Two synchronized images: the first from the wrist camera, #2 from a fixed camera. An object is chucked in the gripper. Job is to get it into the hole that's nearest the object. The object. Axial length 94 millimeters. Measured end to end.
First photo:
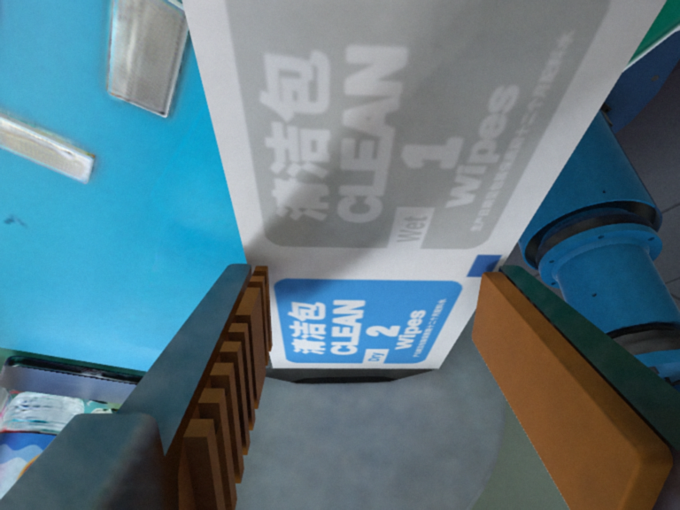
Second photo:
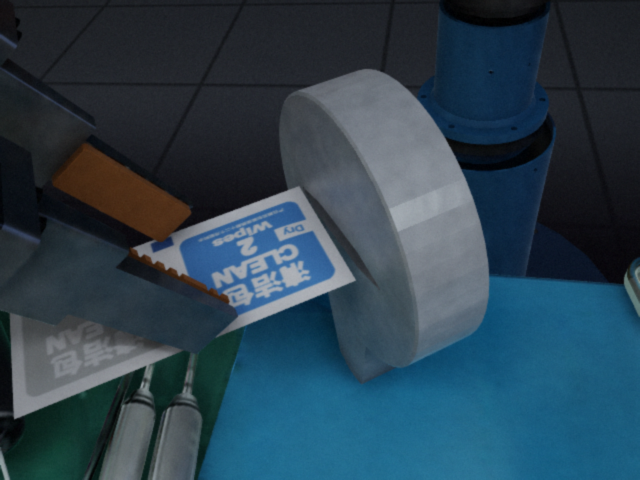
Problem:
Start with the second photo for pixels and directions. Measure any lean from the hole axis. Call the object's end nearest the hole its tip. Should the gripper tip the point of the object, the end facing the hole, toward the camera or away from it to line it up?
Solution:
Away from it

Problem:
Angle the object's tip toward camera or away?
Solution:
away

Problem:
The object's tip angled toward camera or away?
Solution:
toward

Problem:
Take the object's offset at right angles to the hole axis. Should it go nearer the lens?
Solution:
Yes

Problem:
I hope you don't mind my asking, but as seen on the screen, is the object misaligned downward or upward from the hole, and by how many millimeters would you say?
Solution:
Upward, 3 mm
